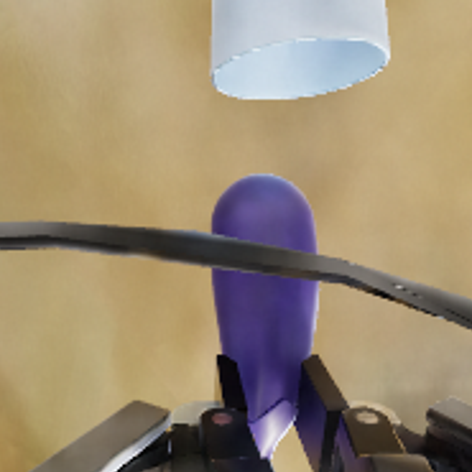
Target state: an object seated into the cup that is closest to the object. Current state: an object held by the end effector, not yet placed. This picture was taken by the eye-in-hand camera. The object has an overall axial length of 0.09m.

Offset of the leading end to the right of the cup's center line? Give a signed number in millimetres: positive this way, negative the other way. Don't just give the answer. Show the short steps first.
Leading end at (258,174), cup at (298,72)
Gap along the axis ≈ 25.8 mm
Pushed straight in, it lands at (254,76)
Its miss has a component of 44.0 px to the left
Scale that way ≈ 3.66 px/mm
Offset = 44.0 / 3.66 = 12.0 mm
Answer: -12.0
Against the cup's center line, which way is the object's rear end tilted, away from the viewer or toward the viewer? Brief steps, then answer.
If it were straight, the object would be seen about 82° from end-on
It's seen about 77° from end-on
Its rear end leans 82 - 77 = 5° toward the viewer, so its leading end points away from the viewer
Answer: Toward
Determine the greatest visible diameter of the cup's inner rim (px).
173
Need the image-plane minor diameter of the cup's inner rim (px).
54
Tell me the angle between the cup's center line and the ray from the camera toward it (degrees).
74
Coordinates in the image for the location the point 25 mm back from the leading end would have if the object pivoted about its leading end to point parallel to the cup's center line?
(262,263)
